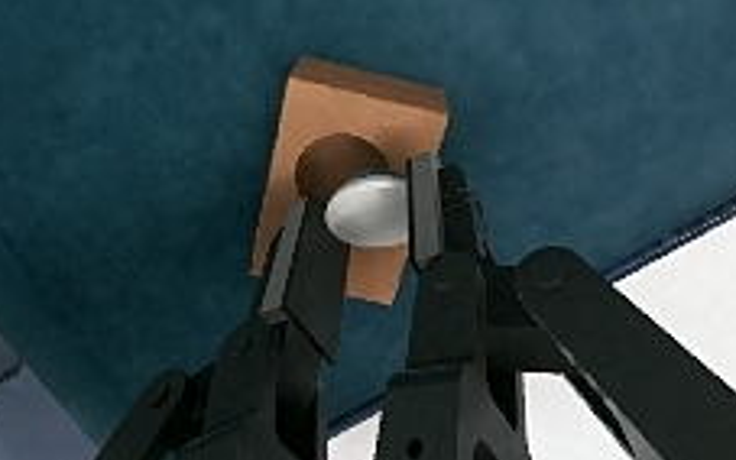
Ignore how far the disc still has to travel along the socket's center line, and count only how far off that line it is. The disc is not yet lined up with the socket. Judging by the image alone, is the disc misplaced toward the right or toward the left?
Toward the right
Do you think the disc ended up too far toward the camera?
Yes
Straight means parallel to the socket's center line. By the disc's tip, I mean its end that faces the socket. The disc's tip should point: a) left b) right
b
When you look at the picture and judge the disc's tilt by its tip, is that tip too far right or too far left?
The tip is too far left.
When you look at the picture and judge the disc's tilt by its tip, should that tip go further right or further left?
The tip should go further right.
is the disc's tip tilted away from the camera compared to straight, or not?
no
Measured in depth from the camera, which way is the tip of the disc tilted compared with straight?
Toward the camera
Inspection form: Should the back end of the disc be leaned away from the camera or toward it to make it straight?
The back end should be leaned 22° toward the camera.
